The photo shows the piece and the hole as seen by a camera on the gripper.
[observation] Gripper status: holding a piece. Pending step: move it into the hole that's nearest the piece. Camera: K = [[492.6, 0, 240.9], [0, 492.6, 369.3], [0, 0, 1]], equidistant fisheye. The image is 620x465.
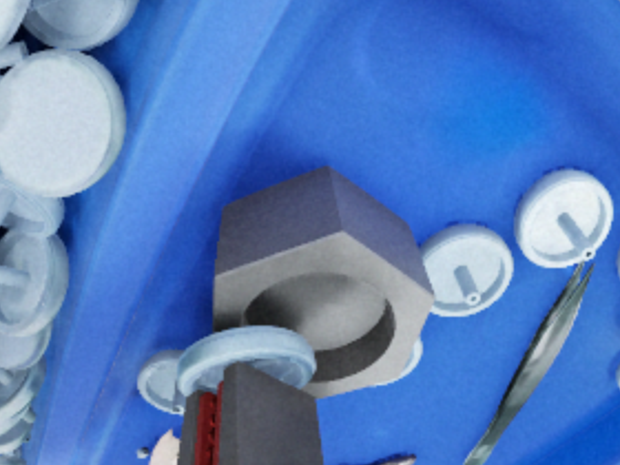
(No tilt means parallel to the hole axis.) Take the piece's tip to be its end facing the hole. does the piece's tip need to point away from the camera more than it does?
yes

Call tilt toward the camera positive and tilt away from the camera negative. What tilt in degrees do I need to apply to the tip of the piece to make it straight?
-17°

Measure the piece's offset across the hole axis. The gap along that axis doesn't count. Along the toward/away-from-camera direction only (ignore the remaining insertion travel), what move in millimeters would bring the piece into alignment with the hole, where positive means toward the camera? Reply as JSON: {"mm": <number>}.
{"mm": 1.7}

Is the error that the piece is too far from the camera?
Yes

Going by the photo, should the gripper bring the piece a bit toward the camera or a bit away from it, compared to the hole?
A bit toward the camera, 1.7 mm.

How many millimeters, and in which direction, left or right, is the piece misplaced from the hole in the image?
17.7 mm, left

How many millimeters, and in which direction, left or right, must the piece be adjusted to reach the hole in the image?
17.7 mm, right

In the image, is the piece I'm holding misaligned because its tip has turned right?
No
